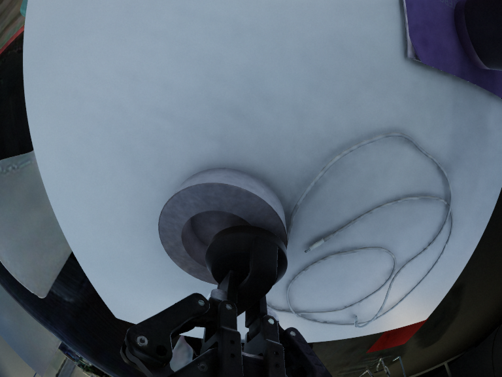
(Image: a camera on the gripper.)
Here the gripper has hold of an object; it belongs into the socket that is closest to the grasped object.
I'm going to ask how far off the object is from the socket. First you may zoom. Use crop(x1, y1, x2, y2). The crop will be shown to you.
crop(110, 120, 330, 340)
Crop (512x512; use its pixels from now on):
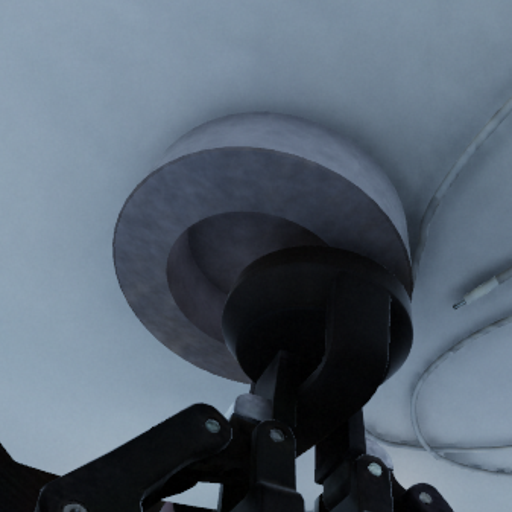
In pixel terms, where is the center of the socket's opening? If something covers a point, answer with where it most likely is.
(255,290)
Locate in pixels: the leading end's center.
(319,317)
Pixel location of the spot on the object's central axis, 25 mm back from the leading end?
(313,362)
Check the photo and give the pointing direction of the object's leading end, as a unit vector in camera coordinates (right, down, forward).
[0.08, -0.44, 0.89]
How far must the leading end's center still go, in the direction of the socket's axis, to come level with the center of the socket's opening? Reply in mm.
3 mm
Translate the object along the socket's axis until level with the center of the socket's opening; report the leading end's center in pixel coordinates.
(319,313)
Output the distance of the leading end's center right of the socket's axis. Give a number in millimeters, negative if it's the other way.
+28
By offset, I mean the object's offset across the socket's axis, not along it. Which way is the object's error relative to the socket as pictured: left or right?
Right
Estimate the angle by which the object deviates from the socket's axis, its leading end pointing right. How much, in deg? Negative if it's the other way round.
+0.3
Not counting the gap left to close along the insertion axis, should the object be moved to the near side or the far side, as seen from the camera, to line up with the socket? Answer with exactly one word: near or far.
near
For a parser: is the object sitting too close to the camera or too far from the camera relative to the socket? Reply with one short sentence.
It is too far from the camera.
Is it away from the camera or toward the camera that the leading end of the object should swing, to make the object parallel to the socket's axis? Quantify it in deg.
1.0 degrees away
